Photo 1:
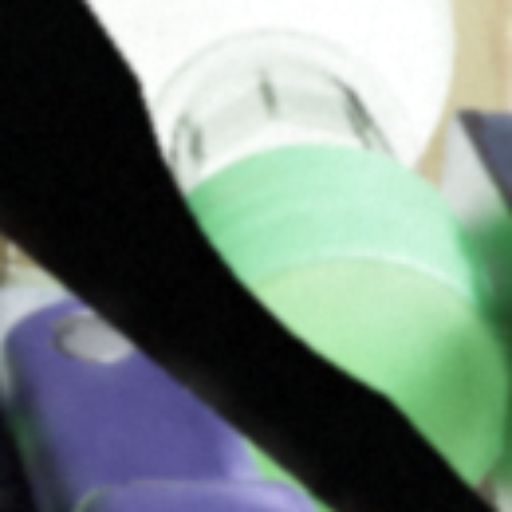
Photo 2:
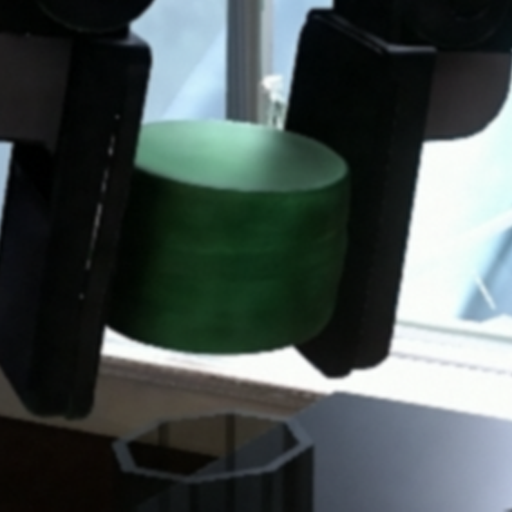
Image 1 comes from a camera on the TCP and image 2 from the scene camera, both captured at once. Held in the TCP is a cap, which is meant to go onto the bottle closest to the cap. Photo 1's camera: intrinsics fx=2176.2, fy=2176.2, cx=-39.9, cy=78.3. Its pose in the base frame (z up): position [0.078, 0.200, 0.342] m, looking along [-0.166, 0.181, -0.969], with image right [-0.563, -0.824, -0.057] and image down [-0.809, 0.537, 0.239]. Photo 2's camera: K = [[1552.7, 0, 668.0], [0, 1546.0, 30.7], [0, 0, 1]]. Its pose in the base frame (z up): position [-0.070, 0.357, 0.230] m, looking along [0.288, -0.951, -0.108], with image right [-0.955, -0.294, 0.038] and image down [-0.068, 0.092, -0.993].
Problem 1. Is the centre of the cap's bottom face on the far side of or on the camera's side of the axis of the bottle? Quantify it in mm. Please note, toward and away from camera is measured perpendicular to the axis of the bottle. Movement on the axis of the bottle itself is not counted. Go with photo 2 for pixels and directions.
Camera's side, 0.1 mm
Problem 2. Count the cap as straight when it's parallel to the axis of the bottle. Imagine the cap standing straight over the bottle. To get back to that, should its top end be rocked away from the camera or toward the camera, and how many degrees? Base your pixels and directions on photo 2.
Away from the camera, 7.5 degrees.
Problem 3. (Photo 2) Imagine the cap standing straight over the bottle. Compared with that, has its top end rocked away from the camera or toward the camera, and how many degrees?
Toward the camera, 7.5 degrees.
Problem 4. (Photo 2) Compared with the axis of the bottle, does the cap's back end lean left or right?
Right
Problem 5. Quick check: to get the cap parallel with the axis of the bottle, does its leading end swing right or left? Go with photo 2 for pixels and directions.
Right
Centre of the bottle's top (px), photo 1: [293, 226]
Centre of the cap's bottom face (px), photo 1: [305, 284]
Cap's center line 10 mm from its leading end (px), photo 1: [325, 350]
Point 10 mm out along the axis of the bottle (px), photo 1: [305, 264]
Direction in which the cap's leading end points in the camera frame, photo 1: [0.00, -0.40, 0.92]
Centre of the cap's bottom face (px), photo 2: [209, 308]
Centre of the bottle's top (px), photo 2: [213, 443]
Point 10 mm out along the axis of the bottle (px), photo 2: [214, 353]
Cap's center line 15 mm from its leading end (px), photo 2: [228, 175]
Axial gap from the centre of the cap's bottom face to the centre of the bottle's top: 15.0 mm
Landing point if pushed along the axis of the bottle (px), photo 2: [209, 443]
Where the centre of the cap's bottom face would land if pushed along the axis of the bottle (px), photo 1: [288, 225]
